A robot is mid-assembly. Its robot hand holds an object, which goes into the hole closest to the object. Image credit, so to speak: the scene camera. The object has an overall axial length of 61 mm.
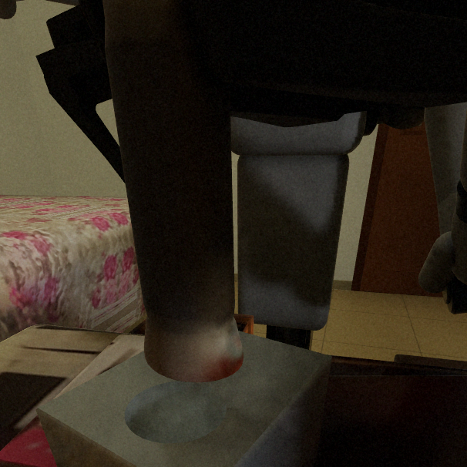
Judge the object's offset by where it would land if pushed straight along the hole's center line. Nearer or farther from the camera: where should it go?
farther
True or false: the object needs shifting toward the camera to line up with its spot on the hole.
False
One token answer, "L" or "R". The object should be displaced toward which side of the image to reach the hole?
L
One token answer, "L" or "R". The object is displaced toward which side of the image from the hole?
R
